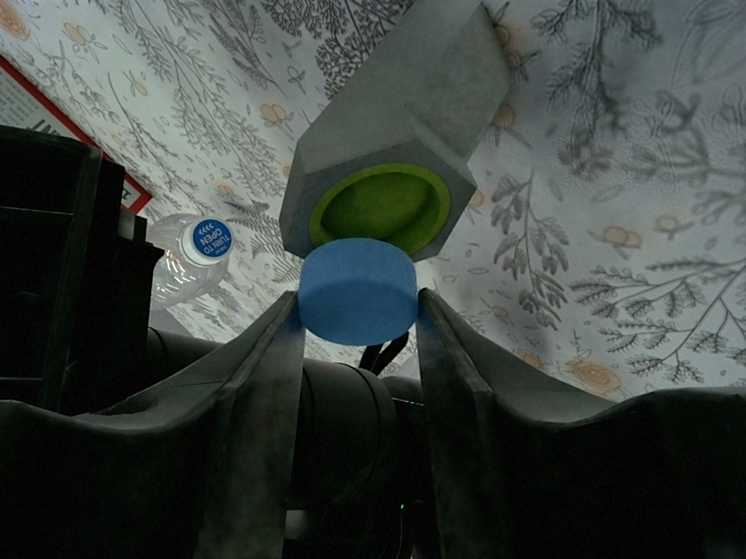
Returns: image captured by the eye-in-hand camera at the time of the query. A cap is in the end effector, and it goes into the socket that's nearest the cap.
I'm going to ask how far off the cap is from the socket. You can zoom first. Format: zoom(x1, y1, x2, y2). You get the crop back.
zoom(200, 80, 510, 390)
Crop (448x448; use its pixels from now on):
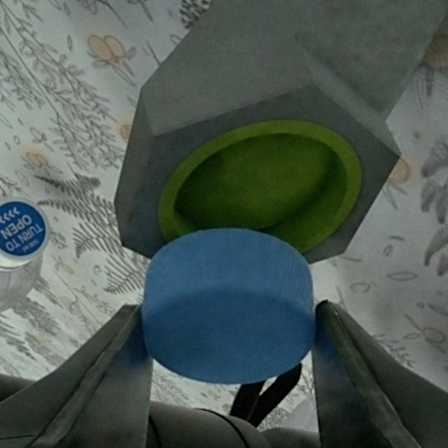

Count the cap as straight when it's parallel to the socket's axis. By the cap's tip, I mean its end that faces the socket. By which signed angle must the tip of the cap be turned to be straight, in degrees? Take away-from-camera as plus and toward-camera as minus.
-3.6°

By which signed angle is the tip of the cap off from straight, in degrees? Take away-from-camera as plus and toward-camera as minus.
+3.6°

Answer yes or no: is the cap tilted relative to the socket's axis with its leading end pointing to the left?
No

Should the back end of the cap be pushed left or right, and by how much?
Right, 12.9°

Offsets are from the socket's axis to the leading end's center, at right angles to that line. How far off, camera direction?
6.6 mm too far from the camera.

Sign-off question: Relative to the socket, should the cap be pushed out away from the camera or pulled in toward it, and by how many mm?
In toward the camera, 6.6 mm

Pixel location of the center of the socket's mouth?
(261, 202)

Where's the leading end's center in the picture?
(229, 283)

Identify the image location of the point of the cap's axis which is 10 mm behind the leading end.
(228, 325)

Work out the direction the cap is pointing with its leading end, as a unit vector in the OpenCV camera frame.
[0.00, -0.79, 0.62]

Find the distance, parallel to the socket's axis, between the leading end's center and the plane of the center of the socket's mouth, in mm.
11.5 mm

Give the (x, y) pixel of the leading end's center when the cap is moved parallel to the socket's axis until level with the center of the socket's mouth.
(216, 239)
